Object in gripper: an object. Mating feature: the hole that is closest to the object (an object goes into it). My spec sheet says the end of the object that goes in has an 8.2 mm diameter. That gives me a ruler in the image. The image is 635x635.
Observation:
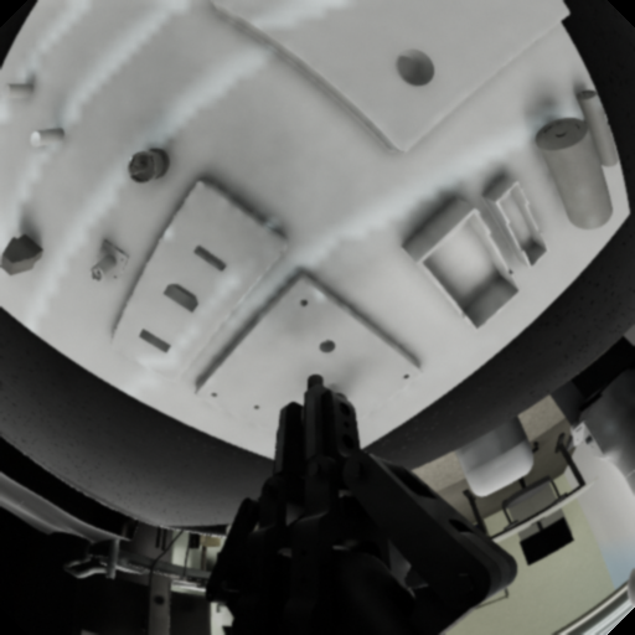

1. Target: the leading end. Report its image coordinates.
(315, 379)
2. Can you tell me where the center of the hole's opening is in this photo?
(327, 346)
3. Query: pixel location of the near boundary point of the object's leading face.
(314, 373)
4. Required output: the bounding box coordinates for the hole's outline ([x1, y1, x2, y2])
[319, 340, 335, 352]
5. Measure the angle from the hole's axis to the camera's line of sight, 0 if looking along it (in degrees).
41 degrees
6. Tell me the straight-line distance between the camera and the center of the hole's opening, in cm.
16.8 cm
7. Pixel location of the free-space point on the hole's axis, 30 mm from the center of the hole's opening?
(334, 385)
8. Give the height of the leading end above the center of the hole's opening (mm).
19.0 mm
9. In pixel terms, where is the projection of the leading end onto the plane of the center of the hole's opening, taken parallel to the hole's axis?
(312, 355)
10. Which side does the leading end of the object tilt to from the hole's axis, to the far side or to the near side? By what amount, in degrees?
Unclear from this view: somewhere between 7 degrees to the near side and 24 degrees to the far side. I'd look again from closer, or from another side.
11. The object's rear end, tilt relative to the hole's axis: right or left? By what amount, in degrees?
Hard to tell from this view: somewhere between 28 degrees left and 3 degrees right. A closer look or another angle would help.
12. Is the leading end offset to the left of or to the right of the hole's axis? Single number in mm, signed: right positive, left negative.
-9.2
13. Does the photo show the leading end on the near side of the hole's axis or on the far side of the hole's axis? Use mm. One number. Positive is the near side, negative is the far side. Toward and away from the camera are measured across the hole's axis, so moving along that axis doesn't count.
-4.7
